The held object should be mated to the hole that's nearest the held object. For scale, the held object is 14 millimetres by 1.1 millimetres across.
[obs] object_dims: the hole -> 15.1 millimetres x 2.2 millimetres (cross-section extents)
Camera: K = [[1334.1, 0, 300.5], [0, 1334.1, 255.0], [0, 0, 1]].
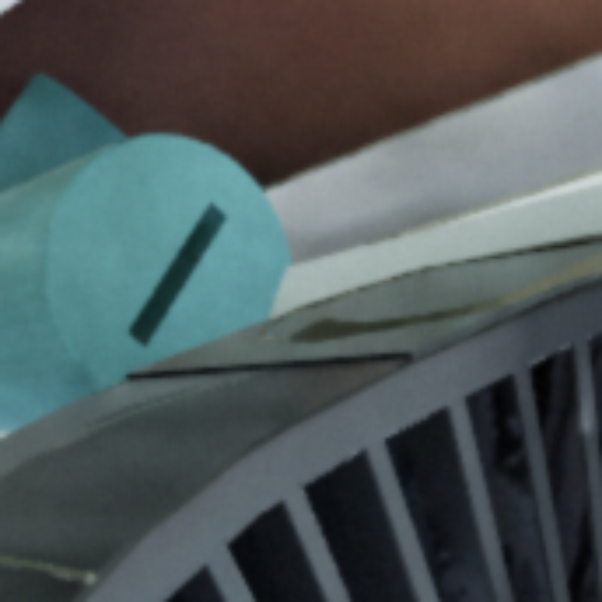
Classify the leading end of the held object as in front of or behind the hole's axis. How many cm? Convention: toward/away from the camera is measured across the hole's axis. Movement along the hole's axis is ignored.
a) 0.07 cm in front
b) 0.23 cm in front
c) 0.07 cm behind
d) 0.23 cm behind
b
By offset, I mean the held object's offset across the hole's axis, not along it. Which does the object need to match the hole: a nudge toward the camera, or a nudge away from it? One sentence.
It needs a nudge away from the camera.
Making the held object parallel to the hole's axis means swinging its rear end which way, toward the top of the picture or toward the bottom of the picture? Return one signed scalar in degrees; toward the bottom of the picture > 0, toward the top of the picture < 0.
1
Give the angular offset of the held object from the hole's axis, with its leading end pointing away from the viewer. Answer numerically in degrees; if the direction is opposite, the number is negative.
-2
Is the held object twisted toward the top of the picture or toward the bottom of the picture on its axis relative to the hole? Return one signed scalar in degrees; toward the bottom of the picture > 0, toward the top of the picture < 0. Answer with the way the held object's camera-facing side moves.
8
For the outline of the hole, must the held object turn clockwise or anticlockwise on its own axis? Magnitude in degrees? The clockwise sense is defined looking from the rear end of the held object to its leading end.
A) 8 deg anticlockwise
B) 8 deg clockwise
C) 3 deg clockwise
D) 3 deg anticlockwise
B
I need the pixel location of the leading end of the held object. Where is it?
[262, 344]
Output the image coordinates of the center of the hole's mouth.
[178, 272]
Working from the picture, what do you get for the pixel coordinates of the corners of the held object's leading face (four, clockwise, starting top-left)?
[287, 266], [296, 273], [237, 426], [226, 420]
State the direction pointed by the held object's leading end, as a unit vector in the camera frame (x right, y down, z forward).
[-0.61, 0.17, 0.78]
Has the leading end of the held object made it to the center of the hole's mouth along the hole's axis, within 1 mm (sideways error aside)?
no
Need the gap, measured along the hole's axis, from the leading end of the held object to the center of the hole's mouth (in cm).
1.37 cm
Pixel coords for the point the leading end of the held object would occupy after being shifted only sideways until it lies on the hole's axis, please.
[266, 249]
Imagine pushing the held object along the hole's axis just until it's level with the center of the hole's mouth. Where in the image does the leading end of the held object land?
[174, 358]
